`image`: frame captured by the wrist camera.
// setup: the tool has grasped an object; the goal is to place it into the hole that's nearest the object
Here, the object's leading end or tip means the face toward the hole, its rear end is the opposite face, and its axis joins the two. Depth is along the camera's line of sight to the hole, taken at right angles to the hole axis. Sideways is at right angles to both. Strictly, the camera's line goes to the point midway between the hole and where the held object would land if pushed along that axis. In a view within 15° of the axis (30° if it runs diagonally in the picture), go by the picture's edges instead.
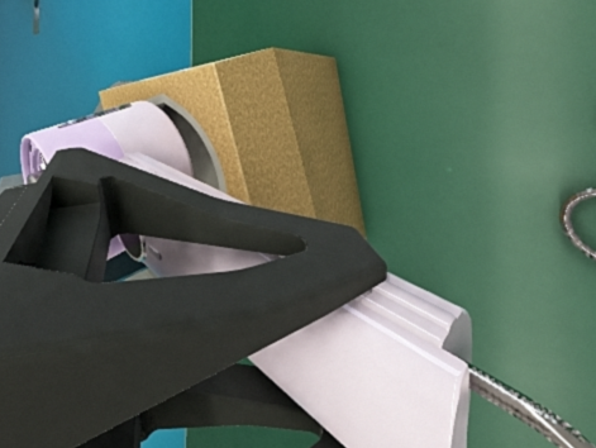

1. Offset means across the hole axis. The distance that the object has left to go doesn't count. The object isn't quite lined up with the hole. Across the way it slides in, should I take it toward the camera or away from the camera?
toward

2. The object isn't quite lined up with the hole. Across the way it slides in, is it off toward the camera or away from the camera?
away

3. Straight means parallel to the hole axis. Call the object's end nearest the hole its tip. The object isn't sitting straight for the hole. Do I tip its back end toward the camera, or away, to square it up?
Toward

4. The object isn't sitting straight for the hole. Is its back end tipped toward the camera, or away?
Away

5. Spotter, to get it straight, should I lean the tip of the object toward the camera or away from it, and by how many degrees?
Away from the camera, 2°

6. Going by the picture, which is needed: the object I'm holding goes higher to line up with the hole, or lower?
lower

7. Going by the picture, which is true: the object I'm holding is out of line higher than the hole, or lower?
higher

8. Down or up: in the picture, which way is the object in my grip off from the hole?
up
